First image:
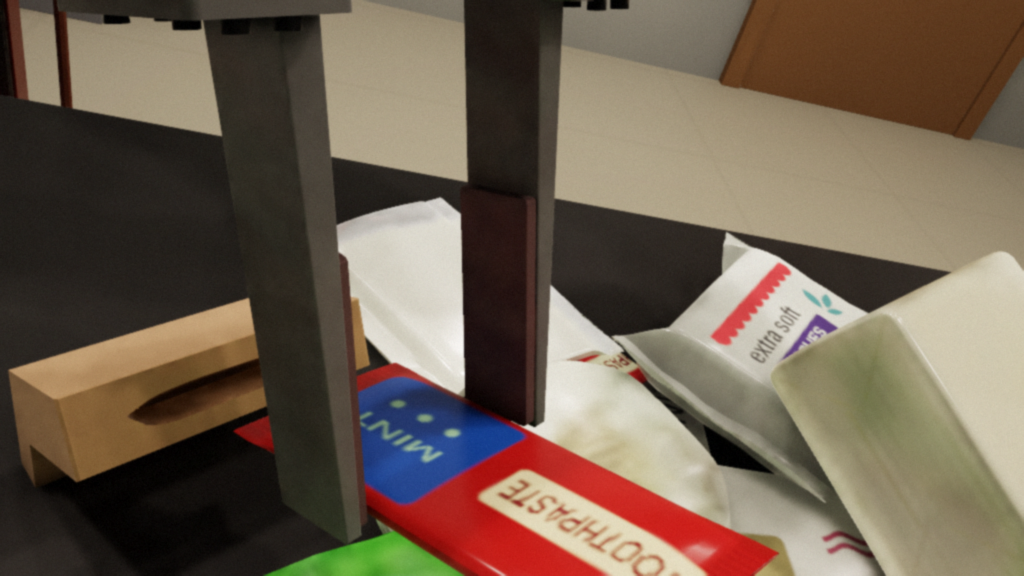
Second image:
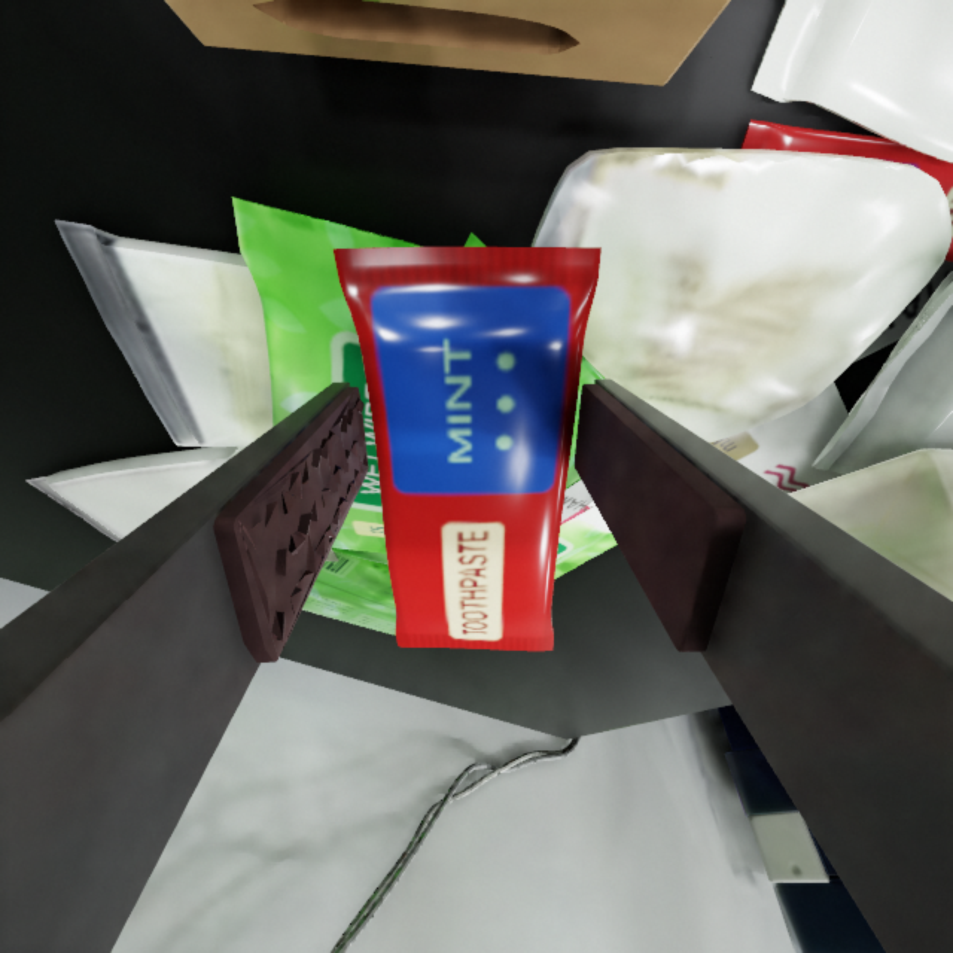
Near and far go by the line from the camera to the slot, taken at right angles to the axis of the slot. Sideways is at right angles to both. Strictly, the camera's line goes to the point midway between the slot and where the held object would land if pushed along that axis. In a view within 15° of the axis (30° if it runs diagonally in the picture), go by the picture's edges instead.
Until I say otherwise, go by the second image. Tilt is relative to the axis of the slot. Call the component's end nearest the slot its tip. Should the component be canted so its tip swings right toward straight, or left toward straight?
Right
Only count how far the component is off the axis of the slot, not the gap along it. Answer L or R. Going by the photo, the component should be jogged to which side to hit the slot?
L
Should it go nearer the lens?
No
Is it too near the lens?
Yes
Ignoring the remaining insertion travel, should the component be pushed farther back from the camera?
Yes.
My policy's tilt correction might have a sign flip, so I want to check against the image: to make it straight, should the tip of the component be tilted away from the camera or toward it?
The tip should be tilted away from the camera.
